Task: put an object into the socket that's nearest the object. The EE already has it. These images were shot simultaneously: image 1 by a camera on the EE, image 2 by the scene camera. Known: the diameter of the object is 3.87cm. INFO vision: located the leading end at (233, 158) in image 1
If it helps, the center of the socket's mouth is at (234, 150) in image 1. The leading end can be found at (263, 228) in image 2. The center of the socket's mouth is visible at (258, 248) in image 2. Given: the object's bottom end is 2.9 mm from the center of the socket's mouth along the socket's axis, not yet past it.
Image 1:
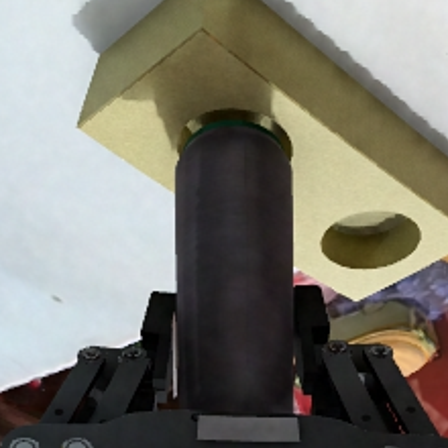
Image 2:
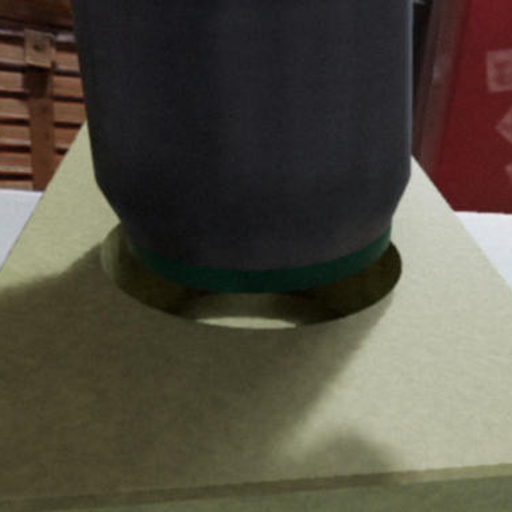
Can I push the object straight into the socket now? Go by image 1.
No. Swing the object's rear end 3° to the left and 4° away from the viewer, pivoting on its leading end. Move the object 0.7 mm toward the viewer. Then push it straight in.
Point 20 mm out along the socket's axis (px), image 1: (231, 194)
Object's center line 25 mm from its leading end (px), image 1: (234, 211)
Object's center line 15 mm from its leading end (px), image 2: (256, 115)
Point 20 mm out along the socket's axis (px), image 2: (262, 98)
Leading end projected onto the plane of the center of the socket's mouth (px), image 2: (263, 247)
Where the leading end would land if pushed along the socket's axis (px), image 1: (234, 151)
